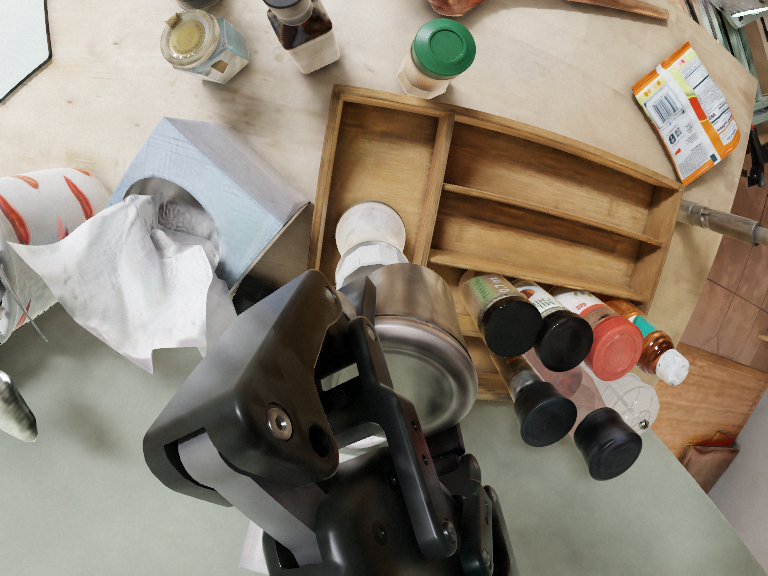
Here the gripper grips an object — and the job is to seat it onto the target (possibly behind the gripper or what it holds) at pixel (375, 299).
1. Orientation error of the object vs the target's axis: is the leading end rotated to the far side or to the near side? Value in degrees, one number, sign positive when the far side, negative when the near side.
-11
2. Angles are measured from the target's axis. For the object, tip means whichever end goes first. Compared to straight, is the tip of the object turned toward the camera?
Yes
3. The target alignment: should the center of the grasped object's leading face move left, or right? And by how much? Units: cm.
left, 1.51 cm
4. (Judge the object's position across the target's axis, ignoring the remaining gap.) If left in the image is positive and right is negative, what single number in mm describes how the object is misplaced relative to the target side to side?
-15.1 mm
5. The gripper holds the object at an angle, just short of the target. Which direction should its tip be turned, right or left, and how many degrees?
Left, 12 degrees
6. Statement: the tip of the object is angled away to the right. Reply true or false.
true
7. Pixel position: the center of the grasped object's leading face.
[405, 304]
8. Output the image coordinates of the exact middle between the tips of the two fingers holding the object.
[393, 343]
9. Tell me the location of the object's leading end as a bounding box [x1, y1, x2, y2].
[358, 261, 453, 341]
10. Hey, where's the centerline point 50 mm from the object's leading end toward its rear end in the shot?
[395, 375]
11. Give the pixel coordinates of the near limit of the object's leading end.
[397, 262]
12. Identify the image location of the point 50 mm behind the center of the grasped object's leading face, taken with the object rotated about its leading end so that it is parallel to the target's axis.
[418, 352]
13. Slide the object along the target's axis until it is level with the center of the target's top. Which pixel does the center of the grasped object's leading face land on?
[403, 296]
